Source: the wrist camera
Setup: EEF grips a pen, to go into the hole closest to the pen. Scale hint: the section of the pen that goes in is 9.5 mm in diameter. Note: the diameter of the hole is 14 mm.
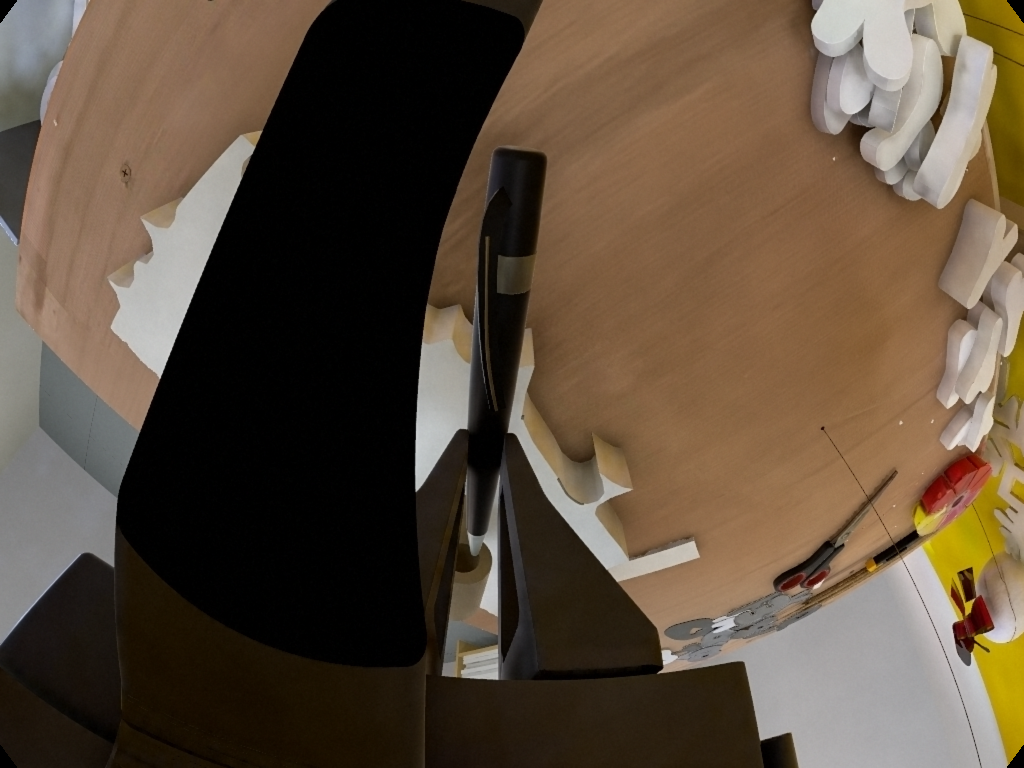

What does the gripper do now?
Tilt the pen's rear end 3° to the right, pivoting on its leading end. Move the pen 4.4 mm to the left and 2.7 mm toward the viewer. Then guide it straight in.

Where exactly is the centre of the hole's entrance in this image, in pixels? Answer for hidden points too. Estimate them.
(462, 557)

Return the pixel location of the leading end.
(474, 554)

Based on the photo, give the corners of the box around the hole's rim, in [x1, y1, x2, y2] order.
[445, 543, 479, 572]

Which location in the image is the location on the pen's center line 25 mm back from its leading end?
(477, 520)

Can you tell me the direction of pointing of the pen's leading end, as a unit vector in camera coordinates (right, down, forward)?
[-0.11, 0.79, 0.60]

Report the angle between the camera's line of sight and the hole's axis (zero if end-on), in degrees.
30

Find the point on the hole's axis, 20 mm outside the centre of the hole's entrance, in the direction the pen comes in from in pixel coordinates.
(467, 531)

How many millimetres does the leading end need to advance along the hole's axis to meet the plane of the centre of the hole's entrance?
0.4 mm

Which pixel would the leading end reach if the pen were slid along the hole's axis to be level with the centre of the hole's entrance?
(474, 554)

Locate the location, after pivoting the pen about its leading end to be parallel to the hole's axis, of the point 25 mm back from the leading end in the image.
(482, 519)

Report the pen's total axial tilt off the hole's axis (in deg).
4
